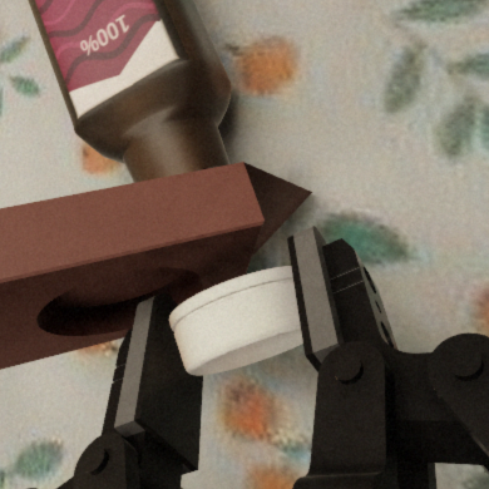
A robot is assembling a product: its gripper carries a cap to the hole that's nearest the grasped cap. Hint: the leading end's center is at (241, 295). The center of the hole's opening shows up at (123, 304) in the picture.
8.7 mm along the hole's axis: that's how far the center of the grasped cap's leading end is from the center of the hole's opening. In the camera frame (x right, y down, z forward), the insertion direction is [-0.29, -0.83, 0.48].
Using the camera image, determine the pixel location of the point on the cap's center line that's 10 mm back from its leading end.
(253, 334)

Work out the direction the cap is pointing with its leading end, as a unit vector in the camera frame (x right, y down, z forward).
[-0.30, -0.86, 0.42]

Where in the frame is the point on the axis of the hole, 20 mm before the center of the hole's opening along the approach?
(139, 381)

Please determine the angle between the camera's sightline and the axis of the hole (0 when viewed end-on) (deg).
71°

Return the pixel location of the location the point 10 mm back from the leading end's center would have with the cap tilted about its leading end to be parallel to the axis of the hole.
(253, 334)

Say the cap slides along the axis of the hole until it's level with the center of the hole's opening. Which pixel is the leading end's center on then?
(231, 264)

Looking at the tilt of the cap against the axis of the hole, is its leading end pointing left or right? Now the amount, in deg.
Left, 1°

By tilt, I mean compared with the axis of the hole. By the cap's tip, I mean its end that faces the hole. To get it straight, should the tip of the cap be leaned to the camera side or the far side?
Lean it 4° to the far side.

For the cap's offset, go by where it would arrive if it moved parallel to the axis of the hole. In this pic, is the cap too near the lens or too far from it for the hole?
Too near

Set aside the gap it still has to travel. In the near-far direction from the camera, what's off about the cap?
It's too near the camera.
